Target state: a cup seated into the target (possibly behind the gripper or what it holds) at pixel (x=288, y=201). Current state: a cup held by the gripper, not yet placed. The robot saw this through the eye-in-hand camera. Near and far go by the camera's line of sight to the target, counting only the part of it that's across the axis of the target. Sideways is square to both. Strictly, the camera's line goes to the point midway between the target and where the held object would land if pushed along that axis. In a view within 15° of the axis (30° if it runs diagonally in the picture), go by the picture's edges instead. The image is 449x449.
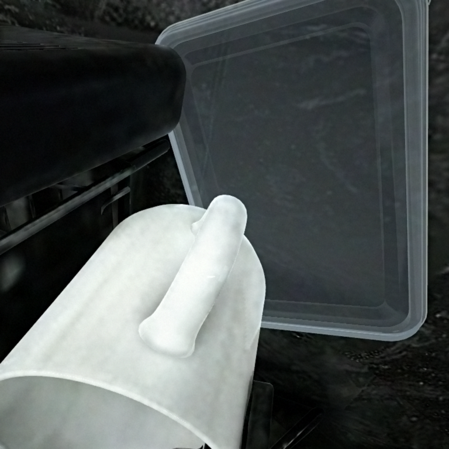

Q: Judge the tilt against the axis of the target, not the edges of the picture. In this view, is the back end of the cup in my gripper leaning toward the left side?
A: No
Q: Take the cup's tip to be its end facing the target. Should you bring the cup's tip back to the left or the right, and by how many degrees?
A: The right, 11°
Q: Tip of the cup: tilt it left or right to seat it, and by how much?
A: Right by 11°
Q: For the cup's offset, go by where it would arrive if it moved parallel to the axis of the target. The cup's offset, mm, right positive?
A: -25.2 mm
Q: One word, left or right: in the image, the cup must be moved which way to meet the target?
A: right
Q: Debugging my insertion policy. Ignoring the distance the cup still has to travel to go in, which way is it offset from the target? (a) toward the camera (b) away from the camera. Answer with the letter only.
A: b
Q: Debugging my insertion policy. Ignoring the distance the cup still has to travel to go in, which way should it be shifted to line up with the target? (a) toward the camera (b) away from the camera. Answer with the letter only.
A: a
